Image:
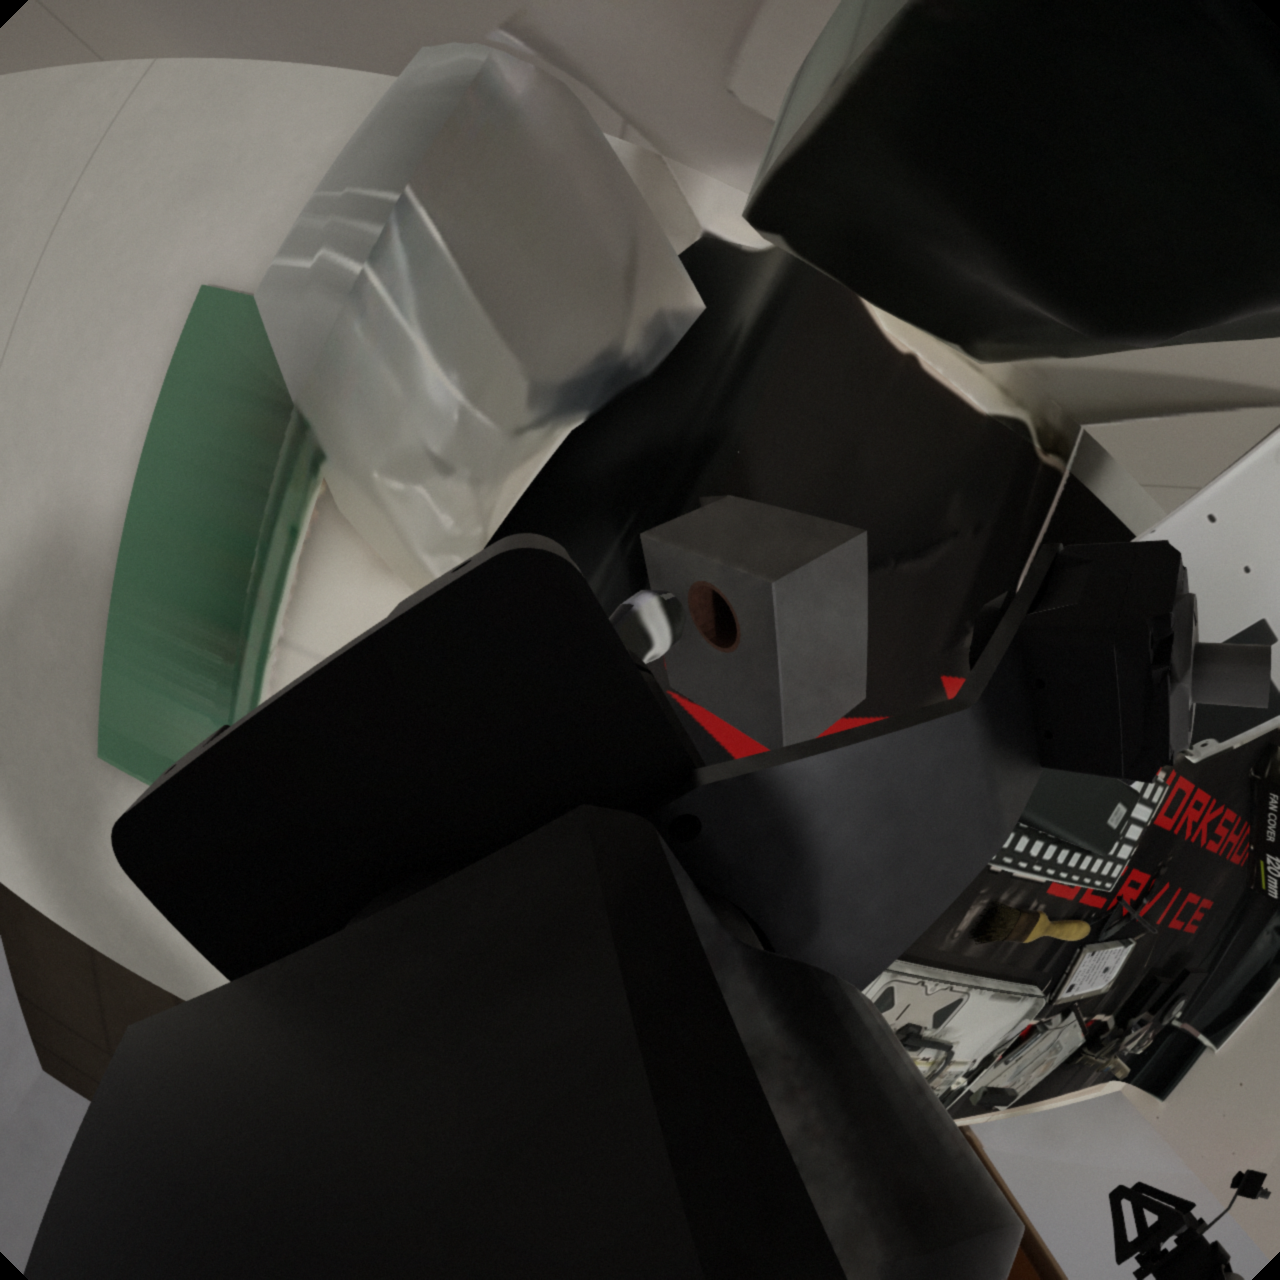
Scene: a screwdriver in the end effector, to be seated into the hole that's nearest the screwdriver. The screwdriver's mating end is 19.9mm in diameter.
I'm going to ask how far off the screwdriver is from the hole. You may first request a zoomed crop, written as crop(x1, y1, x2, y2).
crop(610, 500, 800, 690)
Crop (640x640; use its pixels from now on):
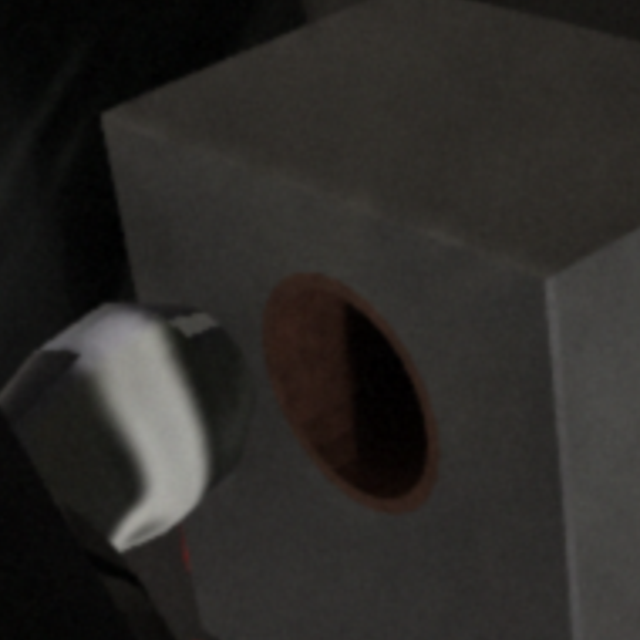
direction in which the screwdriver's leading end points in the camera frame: [0.68, -0.53, 0.50]
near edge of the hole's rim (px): (405, 367)
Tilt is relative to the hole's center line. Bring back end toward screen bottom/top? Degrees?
Toward screen top, 9°
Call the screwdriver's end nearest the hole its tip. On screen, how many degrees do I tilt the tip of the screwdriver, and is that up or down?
9°, down
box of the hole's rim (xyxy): [272, 288, 427, 499]
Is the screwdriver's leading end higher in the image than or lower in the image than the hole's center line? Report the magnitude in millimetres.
higher, 9 mm
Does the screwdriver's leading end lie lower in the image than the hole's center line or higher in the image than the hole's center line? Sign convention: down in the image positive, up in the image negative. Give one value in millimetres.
-9
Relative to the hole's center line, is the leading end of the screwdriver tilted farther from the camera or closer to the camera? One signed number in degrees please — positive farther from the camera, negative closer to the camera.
6
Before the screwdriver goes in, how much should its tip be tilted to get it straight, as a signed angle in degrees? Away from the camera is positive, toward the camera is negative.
-6°
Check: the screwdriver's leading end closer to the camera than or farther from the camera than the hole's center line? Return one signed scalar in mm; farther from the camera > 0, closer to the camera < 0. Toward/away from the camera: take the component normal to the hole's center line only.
1
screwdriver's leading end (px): (199, 365)
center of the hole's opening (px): (347, 395)
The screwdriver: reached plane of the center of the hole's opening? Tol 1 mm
no
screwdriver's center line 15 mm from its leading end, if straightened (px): (69, 433)
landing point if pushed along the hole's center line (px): (300, 313)
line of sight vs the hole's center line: 58 deg
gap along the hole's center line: 12 mm
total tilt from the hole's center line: 10 deg
